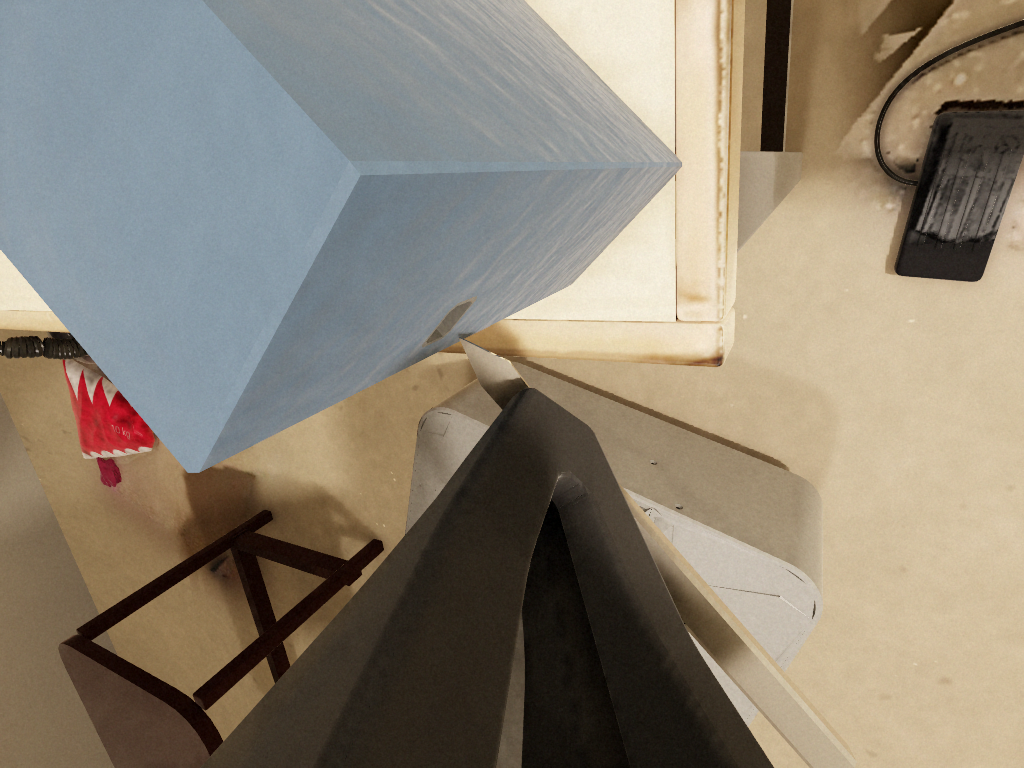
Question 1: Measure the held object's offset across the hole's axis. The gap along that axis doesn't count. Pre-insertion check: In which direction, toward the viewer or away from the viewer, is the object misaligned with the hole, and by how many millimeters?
Away from the viewer, 7.9 mm
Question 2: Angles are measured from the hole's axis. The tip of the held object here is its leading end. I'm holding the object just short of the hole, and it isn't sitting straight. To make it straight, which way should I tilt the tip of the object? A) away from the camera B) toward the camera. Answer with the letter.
A
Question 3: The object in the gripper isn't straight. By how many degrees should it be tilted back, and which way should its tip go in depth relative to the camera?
9.7°, tip away from the camera
